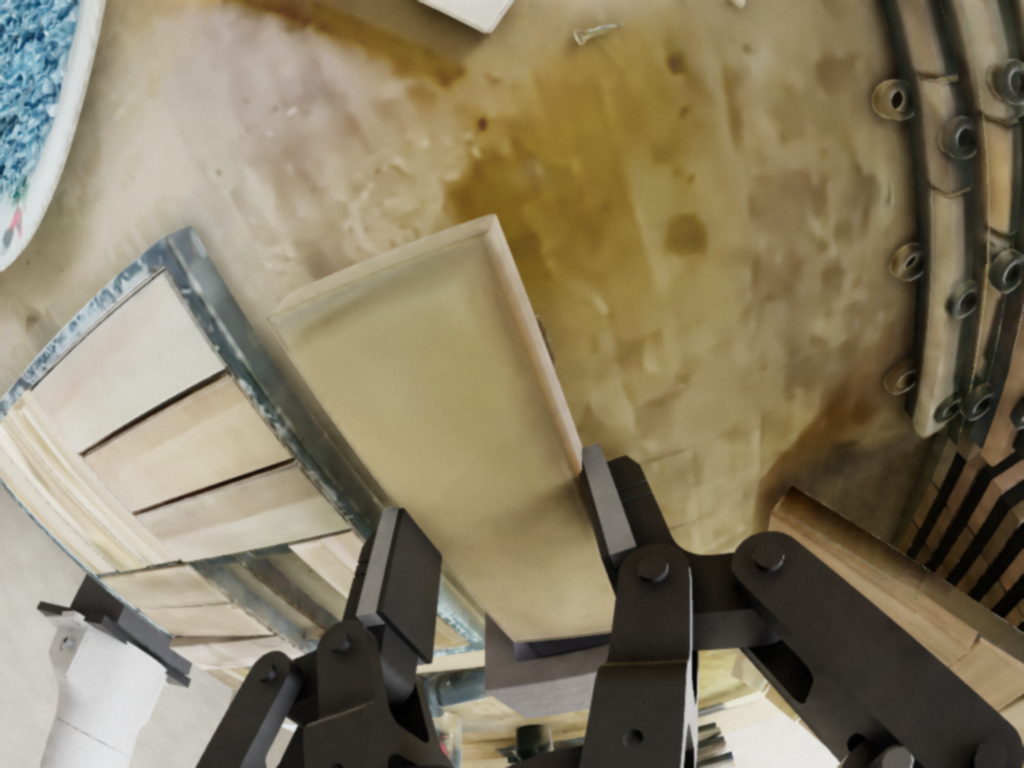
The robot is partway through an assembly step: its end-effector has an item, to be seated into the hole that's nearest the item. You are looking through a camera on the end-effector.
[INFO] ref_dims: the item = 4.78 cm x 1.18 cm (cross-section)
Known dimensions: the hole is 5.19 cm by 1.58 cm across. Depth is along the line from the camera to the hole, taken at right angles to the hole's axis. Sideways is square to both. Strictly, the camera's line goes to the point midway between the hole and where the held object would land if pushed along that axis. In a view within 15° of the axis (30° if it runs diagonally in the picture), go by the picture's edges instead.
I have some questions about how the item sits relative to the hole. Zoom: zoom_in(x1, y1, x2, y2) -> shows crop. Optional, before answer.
zoom_in(290, 140, 910, 760)
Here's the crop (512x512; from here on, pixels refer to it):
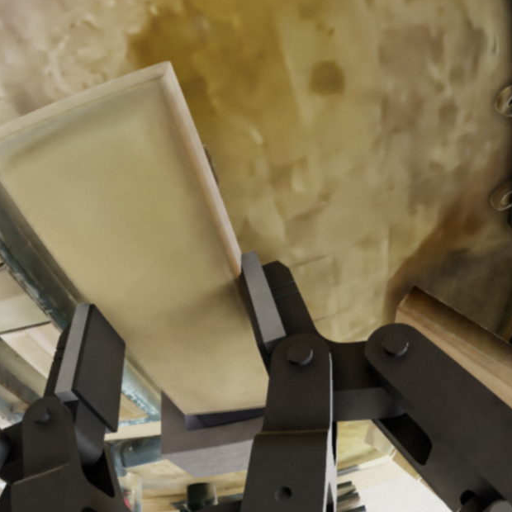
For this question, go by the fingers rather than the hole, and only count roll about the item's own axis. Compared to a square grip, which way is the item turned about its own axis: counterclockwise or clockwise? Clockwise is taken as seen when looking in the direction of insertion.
clockwise
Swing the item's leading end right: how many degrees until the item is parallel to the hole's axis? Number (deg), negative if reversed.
0.7
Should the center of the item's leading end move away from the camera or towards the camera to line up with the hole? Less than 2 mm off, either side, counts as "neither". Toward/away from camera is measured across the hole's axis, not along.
towards
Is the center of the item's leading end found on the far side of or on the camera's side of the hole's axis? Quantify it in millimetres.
2.5 mm to the far side
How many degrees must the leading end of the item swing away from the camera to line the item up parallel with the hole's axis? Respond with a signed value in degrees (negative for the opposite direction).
-0.7
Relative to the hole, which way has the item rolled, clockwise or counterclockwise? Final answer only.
clockwise
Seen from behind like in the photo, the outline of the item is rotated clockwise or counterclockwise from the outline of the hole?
clockwise
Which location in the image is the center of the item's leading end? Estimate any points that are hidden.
[234, 399]
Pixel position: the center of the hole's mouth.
[237, 406]
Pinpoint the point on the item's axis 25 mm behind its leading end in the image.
[219, 376]
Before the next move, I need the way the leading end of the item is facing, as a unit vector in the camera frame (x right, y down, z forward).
[0.33, 0.77, 0.54]
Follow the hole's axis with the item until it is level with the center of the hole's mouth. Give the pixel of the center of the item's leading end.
[235, 402]
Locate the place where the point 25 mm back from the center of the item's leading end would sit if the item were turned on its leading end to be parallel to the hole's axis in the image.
[218, 376]
